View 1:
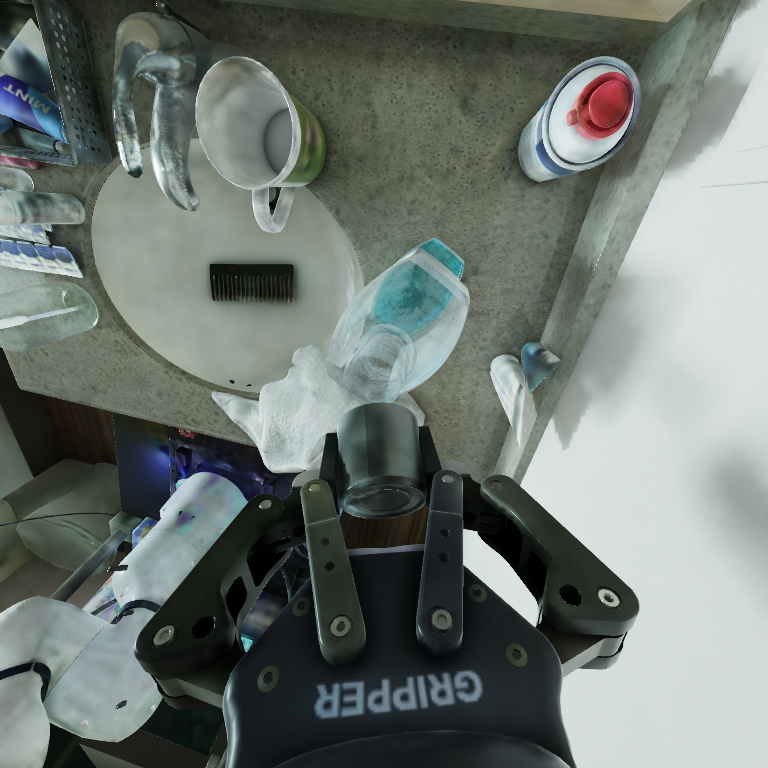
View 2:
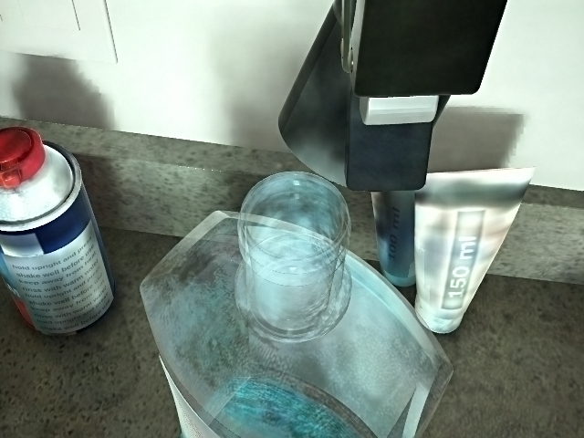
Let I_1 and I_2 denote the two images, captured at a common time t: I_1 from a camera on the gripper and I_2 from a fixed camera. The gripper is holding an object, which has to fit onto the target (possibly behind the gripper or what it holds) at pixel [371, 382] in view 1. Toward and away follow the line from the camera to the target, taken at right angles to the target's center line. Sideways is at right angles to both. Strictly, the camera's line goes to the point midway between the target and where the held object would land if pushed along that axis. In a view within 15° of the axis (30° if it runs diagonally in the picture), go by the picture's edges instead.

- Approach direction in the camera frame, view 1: [0.19, -0.44, 0.88]
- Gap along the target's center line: 23.2 mm
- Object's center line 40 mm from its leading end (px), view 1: x=383, y=498
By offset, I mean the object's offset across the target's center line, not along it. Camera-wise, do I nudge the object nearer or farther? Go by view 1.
nearer
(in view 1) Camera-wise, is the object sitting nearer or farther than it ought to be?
farther
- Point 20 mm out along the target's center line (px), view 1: x=363, y=398
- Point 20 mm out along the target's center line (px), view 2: x=294, y=172
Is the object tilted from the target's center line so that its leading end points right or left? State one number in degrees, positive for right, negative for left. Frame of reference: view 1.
-21
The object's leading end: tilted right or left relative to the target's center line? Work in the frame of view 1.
Left
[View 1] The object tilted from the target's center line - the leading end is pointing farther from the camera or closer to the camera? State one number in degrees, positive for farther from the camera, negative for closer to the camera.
-15
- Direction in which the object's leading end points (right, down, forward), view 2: [-0.36, 0.73, 0.58]
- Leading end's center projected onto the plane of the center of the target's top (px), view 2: x=340, y=193
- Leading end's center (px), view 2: x=344, y=145
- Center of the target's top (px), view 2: x=293, y=213
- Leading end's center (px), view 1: x=377, y=426
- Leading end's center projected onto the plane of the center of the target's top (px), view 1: x=385, y=405
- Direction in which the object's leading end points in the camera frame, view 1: [-0.08, -0.74, 0.67]
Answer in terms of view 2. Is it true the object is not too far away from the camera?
No
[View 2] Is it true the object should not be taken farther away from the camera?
Yes
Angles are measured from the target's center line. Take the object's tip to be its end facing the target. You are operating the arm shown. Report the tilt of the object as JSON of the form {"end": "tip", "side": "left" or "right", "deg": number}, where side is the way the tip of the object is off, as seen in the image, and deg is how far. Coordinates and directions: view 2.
{"end": "tip", "side": "left", "deg": 20}
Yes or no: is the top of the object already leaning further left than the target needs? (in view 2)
no
